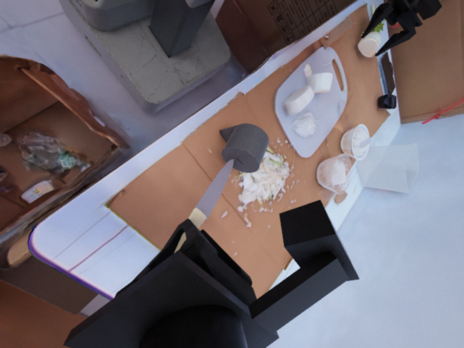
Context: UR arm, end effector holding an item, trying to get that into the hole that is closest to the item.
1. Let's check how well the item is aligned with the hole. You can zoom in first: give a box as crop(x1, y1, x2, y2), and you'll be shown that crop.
crop(180, 110, 280, 210)
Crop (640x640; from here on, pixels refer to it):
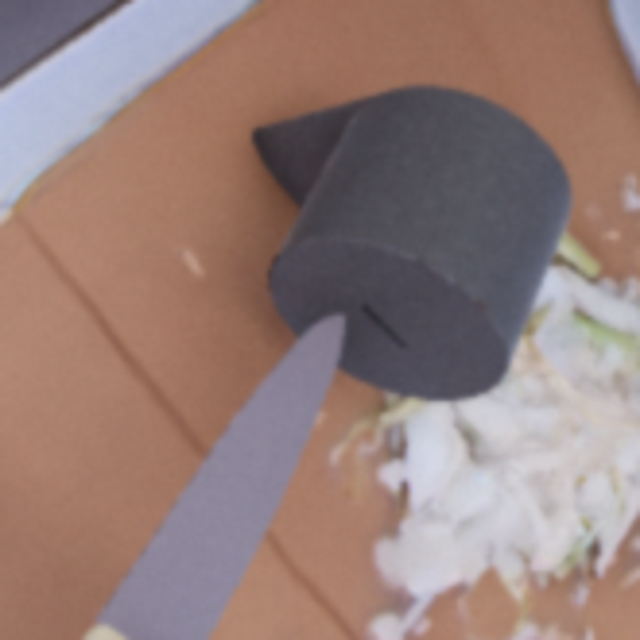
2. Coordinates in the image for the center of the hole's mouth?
(384, 327)
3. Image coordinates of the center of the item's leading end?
(342, 315)
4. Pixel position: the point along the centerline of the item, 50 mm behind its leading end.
(254, 461)
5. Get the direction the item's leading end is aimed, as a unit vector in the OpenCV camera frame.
[0.39, -0.69, 0.62]
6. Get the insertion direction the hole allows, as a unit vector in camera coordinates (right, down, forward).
[0.39, -0.81, 0.44]
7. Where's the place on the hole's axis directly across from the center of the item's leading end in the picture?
(379, 337)
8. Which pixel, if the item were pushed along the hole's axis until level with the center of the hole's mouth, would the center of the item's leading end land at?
(347, 305)
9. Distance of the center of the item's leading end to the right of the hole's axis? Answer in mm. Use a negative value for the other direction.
-10.6
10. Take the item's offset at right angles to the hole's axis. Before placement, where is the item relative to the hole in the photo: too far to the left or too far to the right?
It's too far to the left.
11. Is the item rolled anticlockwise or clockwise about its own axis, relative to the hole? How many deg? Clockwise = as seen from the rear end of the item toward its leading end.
Hard to tell from this view: probably between 9° clockwise and 19° anticlockwise. A closer look or another angle would help.
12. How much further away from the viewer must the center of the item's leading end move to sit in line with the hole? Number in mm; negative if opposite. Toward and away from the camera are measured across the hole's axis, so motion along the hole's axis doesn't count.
+1.7
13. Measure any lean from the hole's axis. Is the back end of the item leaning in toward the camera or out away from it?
toward
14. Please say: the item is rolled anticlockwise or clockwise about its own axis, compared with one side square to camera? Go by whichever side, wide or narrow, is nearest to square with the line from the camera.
clockwise
